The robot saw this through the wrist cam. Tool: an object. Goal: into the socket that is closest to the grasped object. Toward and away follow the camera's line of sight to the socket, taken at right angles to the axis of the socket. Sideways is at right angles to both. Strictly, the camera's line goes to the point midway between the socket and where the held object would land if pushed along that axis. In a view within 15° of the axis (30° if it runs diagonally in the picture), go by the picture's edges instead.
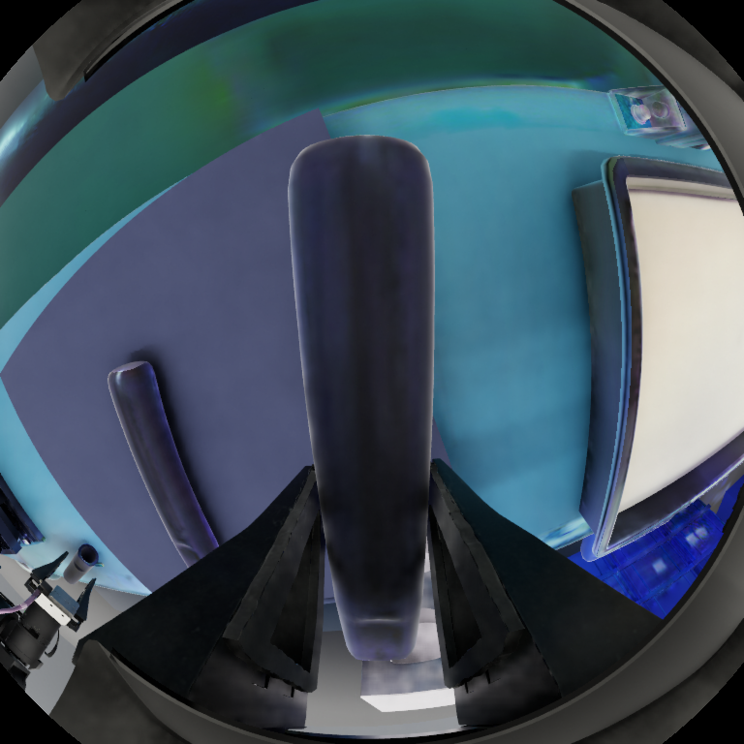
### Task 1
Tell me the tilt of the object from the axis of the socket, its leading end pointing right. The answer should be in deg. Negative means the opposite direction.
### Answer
-12
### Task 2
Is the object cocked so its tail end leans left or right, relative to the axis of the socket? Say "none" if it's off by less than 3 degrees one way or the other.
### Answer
Right
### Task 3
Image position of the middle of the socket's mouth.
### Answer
[416, 636]
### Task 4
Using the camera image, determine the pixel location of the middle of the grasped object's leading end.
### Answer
[381, 636]
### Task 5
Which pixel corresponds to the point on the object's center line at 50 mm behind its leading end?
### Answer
[378, 579]
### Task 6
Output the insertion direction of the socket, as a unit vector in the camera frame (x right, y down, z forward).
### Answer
[0.26, 0.91, 0.31]
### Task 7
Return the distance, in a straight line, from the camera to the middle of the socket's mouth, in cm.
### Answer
17.3 cm
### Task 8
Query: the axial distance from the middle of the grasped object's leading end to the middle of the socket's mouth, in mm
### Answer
7.9 mm
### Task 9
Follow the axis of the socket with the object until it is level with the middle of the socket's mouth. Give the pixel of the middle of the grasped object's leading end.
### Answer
[385, 642]
